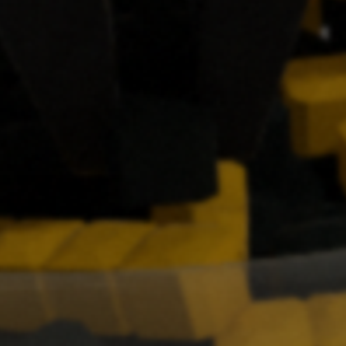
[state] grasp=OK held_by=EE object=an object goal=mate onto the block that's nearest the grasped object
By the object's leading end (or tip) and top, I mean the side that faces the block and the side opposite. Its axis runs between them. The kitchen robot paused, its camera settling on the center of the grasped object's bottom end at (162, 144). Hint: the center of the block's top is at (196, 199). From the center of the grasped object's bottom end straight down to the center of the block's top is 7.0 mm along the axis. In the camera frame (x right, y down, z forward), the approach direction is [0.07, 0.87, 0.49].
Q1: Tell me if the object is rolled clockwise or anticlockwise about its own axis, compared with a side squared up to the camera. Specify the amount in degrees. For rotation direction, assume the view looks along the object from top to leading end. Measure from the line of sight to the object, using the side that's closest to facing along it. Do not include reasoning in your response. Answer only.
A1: clockwise, 1°
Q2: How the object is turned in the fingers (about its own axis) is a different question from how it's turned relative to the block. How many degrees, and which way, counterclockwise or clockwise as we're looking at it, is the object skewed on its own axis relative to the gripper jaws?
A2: 2 degrees clockwise
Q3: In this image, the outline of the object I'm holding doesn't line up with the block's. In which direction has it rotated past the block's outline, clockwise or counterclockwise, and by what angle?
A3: Counterclockwise, 3°.
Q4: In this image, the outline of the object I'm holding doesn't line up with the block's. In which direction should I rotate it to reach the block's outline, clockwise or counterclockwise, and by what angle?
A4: Clockwise, 3°.
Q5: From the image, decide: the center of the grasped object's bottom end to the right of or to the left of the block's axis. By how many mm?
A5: left, 2.4 mm
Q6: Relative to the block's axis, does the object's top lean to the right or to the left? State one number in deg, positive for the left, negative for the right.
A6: 1
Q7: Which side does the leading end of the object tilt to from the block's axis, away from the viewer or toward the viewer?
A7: toward
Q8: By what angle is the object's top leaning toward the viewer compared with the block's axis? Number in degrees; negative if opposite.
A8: -7
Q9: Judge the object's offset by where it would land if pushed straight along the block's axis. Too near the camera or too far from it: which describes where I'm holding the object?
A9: Too near the camera.
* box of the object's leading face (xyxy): [108, 82, 220, 210]
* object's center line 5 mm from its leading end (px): (157, 85)
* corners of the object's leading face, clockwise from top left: (109, 89), (213, 82), (220, 202), (108, 210)
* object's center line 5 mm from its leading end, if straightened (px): (159, 88)
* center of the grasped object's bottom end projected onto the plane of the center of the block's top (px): (167, 219)
